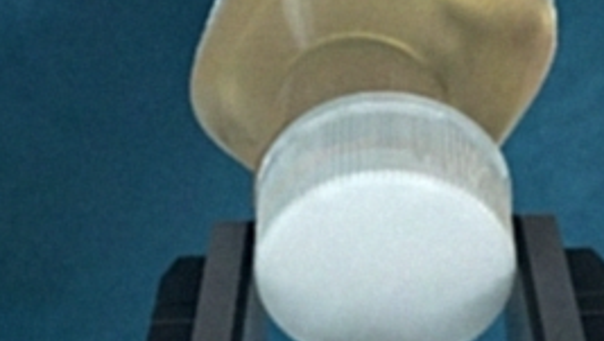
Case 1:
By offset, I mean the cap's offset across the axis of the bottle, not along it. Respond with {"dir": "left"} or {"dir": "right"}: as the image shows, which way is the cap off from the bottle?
{"dir": "right"}

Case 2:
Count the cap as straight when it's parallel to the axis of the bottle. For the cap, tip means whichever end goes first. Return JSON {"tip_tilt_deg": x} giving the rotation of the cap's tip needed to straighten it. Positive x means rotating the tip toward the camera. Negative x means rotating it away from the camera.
{"tip_tilt_deg": -5}

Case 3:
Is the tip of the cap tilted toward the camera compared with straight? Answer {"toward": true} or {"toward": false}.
{"toward": true}

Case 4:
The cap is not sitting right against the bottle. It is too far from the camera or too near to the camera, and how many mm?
Too near to the camera, by 4.8 mm.

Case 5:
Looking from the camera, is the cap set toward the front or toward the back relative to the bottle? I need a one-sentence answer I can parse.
It is set toward the front.

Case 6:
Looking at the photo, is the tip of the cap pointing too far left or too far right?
It's pointing too far left.

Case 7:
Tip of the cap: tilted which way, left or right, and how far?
4° to the left
